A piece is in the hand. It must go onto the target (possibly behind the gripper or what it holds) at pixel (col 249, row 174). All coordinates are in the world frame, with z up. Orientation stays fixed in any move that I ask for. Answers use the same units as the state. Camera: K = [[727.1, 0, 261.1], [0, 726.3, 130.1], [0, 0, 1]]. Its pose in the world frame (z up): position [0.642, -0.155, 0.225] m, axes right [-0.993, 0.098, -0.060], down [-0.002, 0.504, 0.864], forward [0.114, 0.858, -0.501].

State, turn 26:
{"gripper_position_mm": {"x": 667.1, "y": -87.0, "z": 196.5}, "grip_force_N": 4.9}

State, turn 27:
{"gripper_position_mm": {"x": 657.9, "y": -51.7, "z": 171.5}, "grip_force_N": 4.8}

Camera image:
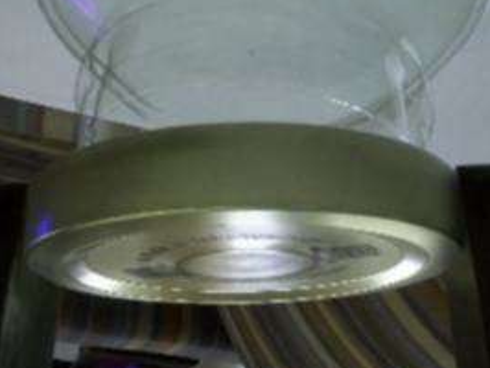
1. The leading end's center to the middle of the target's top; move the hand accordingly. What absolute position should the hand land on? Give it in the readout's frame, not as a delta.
{"x": 657.8, "y": -49.1, "z": 165.3}

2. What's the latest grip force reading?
4.8 N

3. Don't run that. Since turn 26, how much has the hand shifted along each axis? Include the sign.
{"x": -9.2, "y": 35.3, "z": -25.0}

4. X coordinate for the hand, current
657.9 mm
